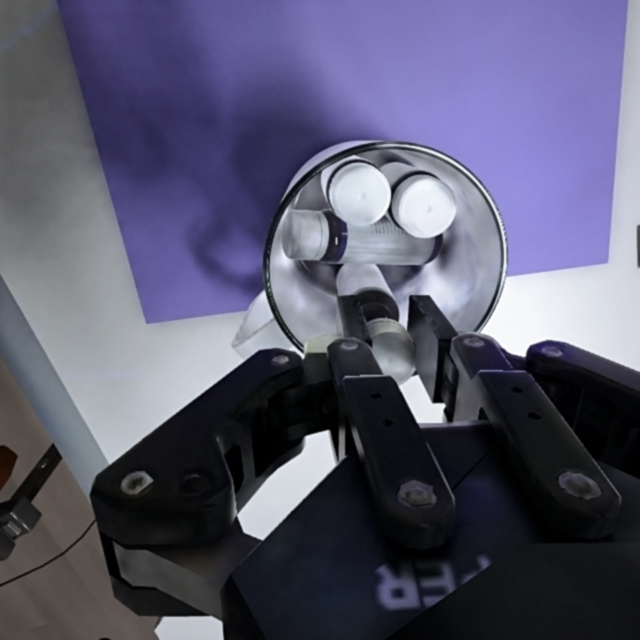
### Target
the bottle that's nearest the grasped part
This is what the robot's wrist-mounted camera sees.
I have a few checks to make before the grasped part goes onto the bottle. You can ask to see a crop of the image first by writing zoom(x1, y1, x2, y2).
zoom(330, 270, 450, 390)
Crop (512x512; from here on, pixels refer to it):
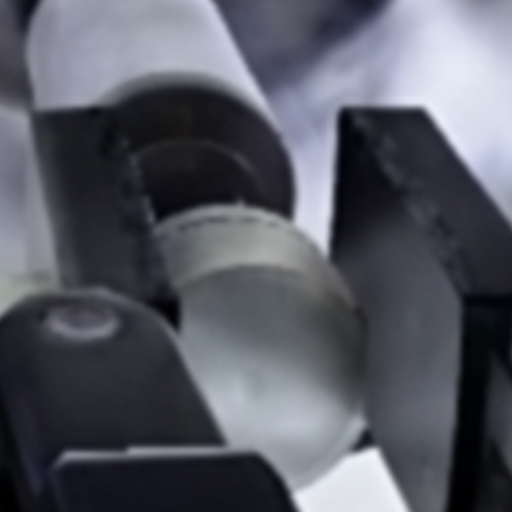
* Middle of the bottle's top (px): (189, 234)
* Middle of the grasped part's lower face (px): (218, 324)
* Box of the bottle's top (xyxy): [104, 154, 273, 312]
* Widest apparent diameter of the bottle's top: 171 px
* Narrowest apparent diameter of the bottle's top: 157 px
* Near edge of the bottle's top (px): (163, 158)
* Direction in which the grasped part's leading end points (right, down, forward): [-0.06, -0.32, 0.95]
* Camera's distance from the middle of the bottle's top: 19.8 cm
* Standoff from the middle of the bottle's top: 22.2 mm
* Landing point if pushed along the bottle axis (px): (186, 231)
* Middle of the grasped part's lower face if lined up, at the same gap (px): (220, 328)
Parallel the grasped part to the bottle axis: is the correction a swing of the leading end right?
Yes
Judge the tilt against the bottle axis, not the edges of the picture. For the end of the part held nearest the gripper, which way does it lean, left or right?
right
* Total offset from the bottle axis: 0.4 mm
